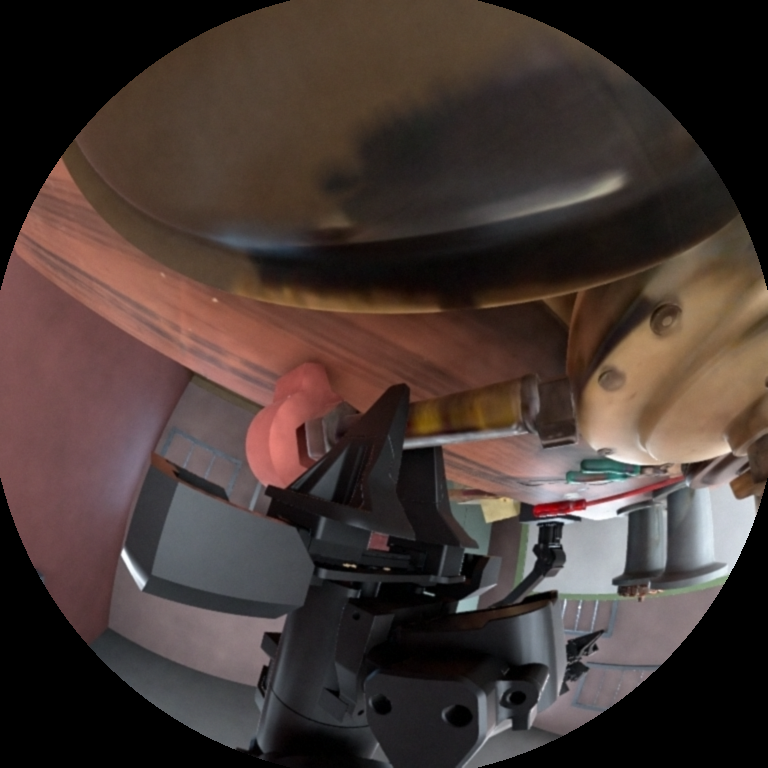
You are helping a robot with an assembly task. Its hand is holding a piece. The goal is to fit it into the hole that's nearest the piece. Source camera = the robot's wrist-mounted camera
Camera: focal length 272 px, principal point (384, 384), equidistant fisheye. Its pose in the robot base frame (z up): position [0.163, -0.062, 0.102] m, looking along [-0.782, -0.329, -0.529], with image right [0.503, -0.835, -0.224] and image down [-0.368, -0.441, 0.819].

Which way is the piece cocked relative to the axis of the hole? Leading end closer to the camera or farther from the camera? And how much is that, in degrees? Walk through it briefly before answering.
Leading end at (329, 437)
50 mm back along its center line: (388, 429)
If it were straight, that would be at (383, 428)
The difference has a component of 4.6 px farther from the camera
At about 1.3 px/mm, that's 4.6 / 1.3 = 3.5 mm
Its rear end leans asin(3.5 / 50) = 4° that way, so its leading end points closer to the camera
=> 4 degrees closer

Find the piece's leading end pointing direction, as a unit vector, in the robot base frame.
[-0.94, 0.34, 0.03]

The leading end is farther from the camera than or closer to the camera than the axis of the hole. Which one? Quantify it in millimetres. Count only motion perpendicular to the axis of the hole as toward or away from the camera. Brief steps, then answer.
Leading end at (329, 437), hole at (323, 444)
Gap along the axis ≈ 4.0 mm
Pushed straight in, it lands at (325, 437)
Its miss has a component of 3.4 px farther from the camera
Scale that way ≈ 1.24 px/mm
Offset = 3.4 / 1.24 = 2.7 mm
=> 2.7 mm farther

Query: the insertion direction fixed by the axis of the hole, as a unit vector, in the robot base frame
[-0.96, 0.28, 0.00]

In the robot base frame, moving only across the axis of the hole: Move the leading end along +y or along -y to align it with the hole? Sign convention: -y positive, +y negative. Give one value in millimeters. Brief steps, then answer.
Move down in the image ≈ 4.1 mm, along [-0.14, -0.50, 0.86]
Move farther from the camera ≈ -2.7 mm, along [-0.24, -0.82, -0.52]
y: 4.1 × -0.5 + -2.7 × -0.82 = 0.2 mm
=> -0.2

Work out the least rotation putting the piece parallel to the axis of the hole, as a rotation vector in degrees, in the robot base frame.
[0, -2, 4]

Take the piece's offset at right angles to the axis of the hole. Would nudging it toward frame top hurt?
Yes
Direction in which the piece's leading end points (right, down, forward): [-0.76, 0.22, 0.61]
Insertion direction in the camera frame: [-0.71, 0.23, 0.66]
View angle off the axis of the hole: 33 degrees
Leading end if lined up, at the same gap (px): (326, 444)
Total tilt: 4 degrees
